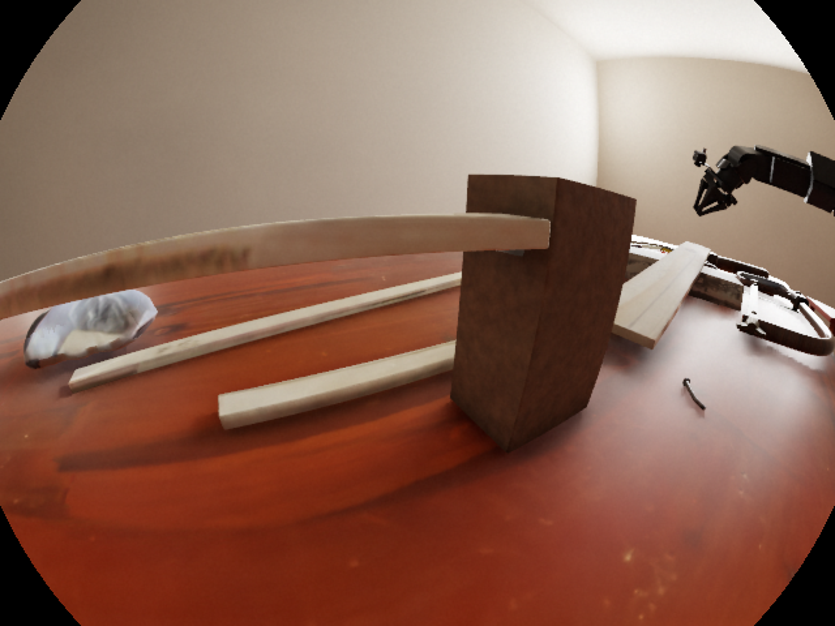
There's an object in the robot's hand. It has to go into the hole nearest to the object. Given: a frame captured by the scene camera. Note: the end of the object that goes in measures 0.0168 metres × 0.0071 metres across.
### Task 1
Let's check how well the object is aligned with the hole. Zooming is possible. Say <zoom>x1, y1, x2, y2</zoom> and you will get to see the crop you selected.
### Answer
<zoom>350, 40, 700, 390</zoom>
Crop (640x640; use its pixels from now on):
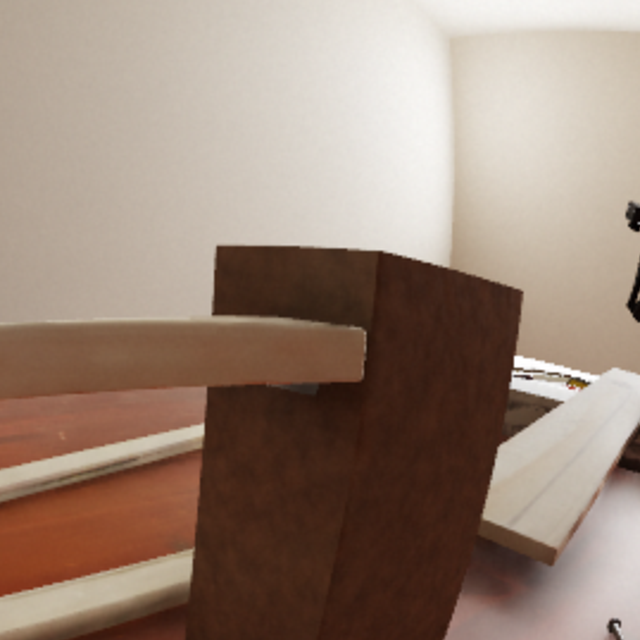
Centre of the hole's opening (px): (273, 358)
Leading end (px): (320, 347)
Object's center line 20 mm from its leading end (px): (185, 345)
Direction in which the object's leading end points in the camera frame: [0.91, -0.13, 0.40]
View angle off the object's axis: 46 deg

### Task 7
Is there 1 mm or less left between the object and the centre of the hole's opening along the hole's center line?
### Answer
Yes
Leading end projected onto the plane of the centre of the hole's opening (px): (321, 347)

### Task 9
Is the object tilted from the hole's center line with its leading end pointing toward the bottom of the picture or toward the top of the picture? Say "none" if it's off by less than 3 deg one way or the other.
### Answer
none

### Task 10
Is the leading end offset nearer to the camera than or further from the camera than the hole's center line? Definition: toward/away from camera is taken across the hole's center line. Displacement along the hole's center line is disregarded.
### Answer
Nearer

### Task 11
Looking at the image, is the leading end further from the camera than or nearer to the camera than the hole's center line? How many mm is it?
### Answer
9.3 mm nearer

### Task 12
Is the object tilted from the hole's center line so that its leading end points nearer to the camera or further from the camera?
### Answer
Nearer

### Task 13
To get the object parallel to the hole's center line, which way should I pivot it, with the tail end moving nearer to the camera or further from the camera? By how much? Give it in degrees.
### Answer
3 deg nearer
